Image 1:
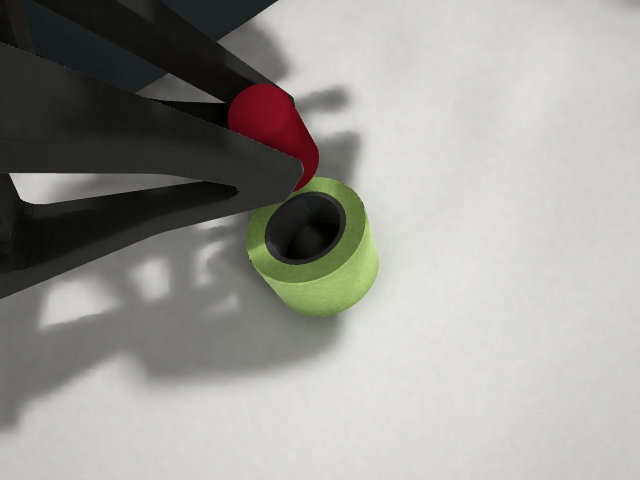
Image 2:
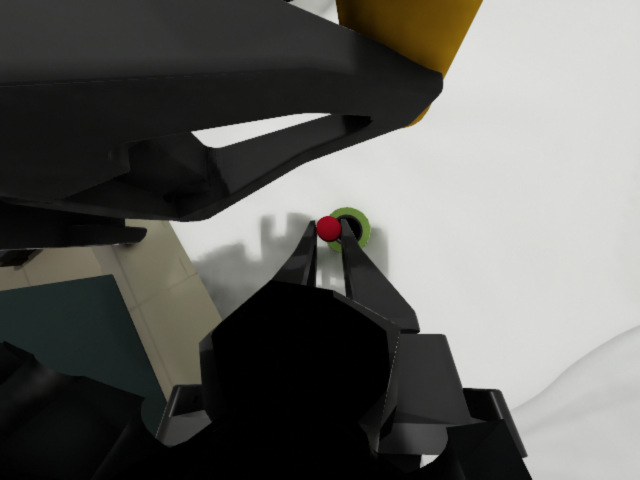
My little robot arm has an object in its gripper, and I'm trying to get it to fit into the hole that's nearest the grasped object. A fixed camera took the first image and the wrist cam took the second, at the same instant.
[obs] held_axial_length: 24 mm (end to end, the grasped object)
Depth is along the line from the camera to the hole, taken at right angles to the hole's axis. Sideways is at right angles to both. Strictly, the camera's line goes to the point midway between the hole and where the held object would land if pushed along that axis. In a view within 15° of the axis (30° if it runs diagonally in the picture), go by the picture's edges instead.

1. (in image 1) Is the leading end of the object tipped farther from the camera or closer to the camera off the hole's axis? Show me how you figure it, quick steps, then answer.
If it were straight, the object would be seen about 46° from end-on
It's seen about 33° from end-on
Its rear end leans 46 - 33 = 13° closer to the camera, so its leading end points farther from the camera
Answer: farther
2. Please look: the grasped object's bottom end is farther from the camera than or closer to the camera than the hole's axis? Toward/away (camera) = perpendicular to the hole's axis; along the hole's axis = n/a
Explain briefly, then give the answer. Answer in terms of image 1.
Leading end at [288, 164], hole at [303, 226]
Gap along the axis ≈ 14.3 mm
Pushed straight in, it lands at [303, 195]
Its miss has a component of 27.5 px farther from the camera
Scale that way ≈ 2.66 px/mm
Offset = 27.5 / 2.66 = 10.3 mm
Answer: farther
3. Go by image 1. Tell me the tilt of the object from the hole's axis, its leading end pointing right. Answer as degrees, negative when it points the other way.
6
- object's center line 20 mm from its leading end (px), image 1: [260, 124]
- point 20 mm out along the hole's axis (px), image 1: [280, 182]
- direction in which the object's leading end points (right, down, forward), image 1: [0.25, 0.28, 0.93]
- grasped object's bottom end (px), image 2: [328, 229]
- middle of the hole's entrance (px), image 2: [346, 230]
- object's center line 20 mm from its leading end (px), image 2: [331, 229]
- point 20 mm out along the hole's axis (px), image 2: [343, 229]
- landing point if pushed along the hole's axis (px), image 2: [332, 230]
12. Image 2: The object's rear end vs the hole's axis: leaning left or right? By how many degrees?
right, 14°
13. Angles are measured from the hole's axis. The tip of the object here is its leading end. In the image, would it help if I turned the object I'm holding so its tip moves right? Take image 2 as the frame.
Yes
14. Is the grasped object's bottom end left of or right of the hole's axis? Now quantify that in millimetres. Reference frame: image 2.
left, 11.1 mm
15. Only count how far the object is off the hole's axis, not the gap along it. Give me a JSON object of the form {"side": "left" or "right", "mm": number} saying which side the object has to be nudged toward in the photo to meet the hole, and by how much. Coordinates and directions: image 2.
{"side": "right", "mm": 11.1}
